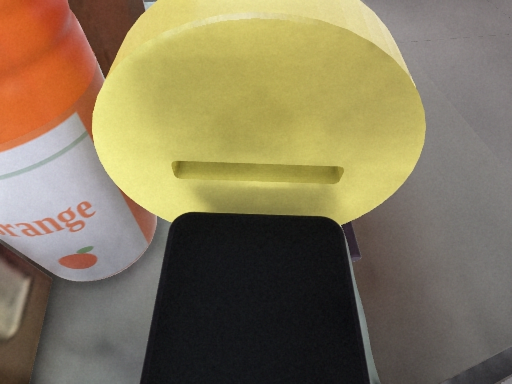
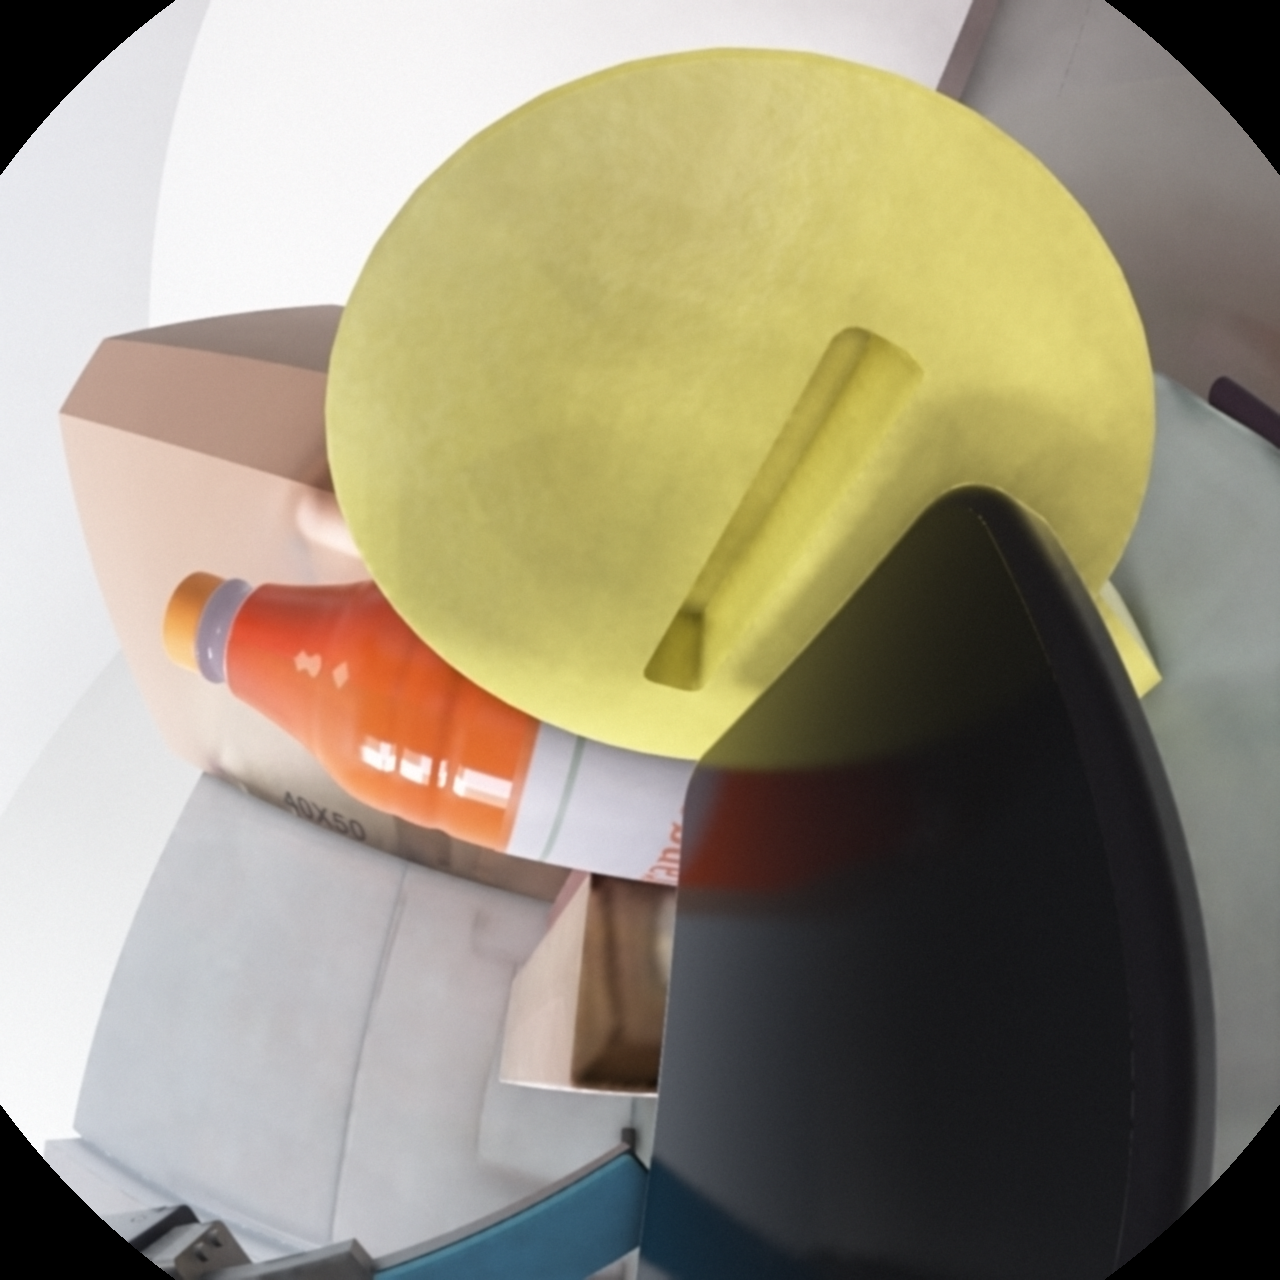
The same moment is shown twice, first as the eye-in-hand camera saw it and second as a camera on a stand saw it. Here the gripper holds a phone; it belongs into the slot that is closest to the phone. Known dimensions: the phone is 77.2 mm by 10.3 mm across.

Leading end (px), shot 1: (257, 217)
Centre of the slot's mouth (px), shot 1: (258, 172)
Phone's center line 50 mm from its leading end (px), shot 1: (256, 334)
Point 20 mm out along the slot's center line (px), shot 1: (257, 208)
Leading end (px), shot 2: (814, 665)
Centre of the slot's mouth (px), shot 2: (754, 556)
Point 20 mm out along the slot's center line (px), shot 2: (761, 655)
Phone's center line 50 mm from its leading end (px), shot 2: (832, 1045)
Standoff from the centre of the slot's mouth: 19.2 mm
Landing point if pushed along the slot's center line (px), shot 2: (801, 572)
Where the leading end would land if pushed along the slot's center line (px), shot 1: (257, 183)
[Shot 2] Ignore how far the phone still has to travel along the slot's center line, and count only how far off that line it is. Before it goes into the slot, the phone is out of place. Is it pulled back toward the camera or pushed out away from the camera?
Pushed out
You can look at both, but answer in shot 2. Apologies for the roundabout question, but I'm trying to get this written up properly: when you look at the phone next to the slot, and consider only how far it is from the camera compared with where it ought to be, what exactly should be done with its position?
Move it closer to the camera
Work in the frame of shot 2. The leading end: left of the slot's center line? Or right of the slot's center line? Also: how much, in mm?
Right, 7.4 mm
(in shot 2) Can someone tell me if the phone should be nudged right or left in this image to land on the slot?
It should be nudged left.
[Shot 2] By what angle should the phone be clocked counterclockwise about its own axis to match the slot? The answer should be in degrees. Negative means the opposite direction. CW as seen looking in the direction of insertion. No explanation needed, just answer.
0.5
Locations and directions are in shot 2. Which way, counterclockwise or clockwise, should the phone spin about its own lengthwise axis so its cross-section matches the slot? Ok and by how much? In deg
Counterclockwise, 0.5°
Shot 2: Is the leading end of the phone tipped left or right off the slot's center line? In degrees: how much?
Right, 0.1°
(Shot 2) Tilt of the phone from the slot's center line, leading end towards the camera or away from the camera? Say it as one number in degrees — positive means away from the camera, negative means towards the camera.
0.1
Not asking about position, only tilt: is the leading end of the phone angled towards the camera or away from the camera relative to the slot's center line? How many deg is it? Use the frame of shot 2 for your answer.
Away, 0.1°
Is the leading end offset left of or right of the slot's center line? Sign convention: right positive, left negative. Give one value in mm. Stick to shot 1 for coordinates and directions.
-0.2
